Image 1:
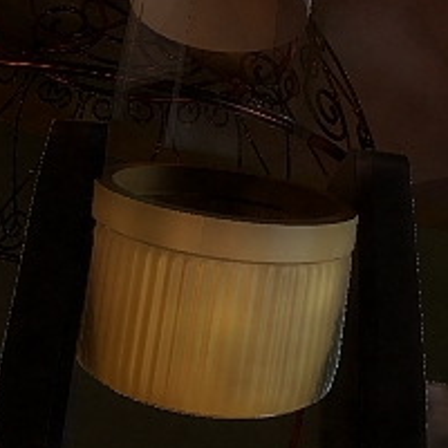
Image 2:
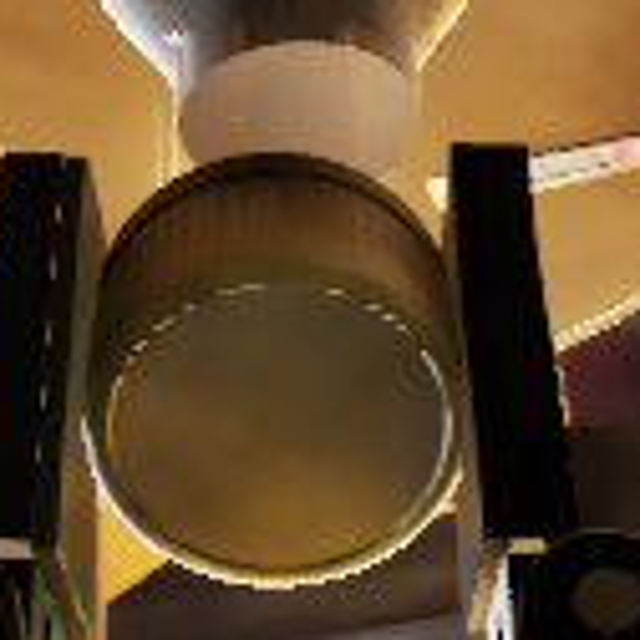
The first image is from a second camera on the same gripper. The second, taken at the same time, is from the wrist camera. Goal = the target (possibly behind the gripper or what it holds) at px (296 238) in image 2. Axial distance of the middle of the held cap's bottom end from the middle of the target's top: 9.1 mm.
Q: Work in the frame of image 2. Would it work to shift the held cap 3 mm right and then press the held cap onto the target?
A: Not yet. Swing the held cap's tail end 29° away from the camera, pivoting on its leading end. Then make that move, and push it straight on.

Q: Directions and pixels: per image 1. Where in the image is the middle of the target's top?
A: (213, 118)

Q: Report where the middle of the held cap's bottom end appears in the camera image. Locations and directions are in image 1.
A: (226, 189)

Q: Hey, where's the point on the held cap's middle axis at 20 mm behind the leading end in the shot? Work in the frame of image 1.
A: (203, 358)

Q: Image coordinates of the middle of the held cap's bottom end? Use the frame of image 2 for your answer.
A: (273, 318)

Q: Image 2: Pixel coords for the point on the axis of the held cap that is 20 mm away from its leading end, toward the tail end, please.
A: (277, 432)

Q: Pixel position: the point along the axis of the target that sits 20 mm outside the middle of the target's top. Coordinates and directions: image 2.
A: (308, 418)

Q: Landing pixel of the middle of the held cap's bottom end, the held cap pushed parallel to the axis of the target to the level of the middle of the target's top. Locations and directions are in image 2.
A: (269, 240)

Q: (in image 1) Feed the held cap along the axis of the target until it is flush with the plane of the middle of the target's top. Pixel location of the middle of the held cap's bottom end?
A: (233, 120)

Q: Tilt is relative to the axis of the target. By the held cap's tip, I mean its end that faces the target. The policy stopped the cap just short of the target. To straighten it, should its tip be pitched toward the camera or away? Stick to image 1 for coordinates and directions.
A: Its tip should be pitched away from the camera.

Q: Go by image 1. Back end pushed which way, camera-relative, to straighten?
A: Toward the camera.
